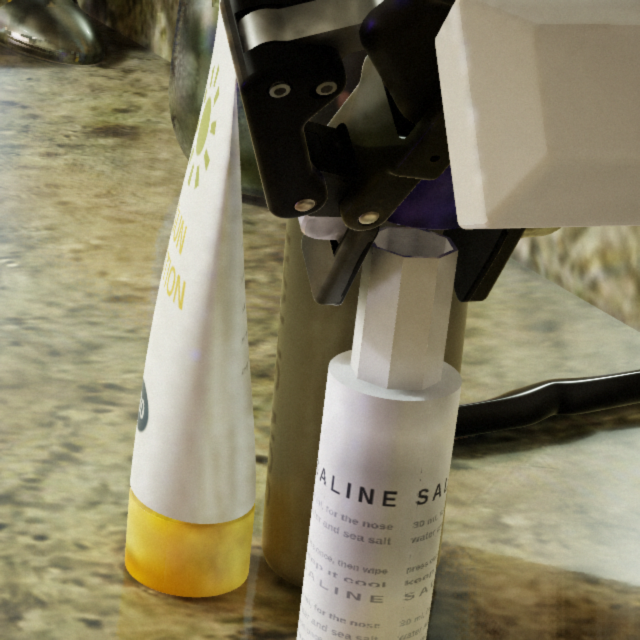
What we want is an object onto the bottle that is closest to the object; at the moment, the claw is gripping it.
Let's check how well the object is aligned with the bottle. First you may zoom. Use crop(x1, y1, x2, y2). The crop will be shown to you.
crop(300, 80, 550, 330)
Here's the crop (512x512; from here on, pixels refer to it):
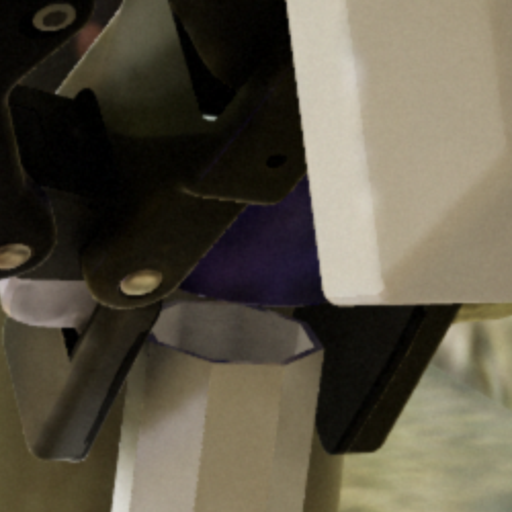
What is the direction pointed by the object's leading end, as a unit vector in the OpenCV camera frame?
[-0.15, 0.89, 0.43]
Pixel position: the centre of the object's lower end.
[233, 248]
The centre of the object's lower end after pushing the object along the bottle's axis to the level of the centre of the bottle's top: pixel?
[224, 326]
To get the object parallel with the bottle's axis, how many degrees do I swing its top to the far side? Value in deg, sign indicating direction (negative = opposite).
3.6
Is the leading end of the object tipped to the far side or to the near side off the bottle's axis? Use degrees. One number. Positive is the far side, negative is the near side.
3.6
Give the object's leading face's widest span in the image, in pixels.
284 px
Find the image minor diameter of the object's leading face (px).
107 px
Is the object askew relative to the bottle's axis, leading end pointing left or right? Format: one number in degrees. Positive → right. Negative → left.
-2.7
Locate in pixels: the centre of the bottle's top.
[229, 332]
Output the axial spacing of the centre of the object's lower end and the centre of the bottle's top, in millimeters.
10.2 mm
